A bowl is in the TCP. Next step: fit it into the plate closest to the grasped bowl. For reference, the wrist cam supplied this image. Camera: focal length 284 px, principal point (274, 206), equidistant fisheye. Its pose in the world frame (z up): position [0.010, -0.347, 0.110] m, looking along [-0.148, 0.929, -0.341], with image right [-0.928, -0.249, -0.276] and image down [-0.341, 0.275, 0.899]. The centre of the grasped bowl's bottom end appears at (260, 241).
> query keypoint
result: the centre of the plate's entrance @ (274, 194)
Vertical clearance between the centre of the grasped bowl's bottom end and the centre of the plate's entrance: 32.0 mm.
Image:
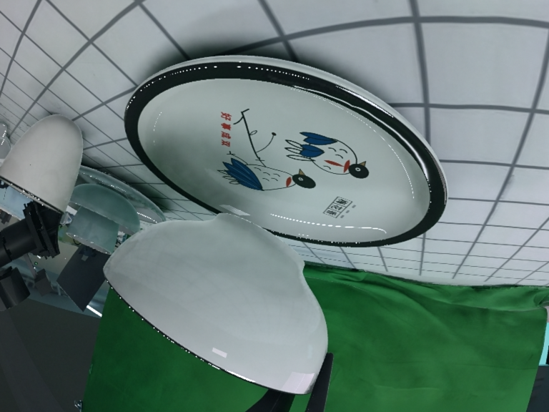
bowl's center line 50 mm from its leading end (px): (209, 327)
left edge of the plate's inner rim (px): (139, 153)
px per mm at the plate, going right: 1.7
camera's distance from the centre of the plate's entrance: 16.6 cm
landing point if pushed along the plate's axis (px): (277, 185)
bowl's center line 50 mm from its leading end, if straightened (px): (230, 336)

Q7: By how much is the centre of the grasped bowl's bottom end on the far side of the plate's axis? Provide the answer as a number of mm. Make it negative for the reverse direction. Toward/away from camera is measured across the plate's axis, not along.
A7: -13.0

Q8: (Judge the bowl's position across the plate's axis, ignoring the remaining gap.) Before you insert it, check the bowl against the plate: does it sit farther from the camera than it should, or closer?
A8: Closer

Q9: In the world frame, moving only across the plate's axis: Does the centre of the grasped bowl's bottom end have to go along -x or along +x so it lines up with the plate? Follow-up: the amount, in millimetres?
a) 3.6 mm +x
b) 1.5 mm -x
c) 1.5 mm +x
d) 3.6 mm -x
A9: b

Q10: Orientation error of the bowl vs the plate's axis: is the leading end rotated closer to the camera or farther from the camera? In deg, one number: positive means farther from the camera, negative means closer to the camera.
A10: 1

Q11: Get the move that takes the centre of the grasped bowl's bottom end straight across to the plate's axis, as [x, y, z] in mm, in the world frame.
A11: [-1.5, 12.9, 0.0]

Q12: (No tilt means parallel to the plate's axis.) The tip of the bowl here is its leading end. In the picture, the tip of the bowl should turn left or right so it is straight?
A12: left

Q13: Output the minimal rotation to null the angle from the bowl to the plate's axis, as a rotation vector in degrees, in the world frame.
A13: [1, -13, 0]

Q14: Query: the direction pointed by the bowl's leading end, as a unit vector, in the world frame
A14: [-0.23, -0.01, -0.97]
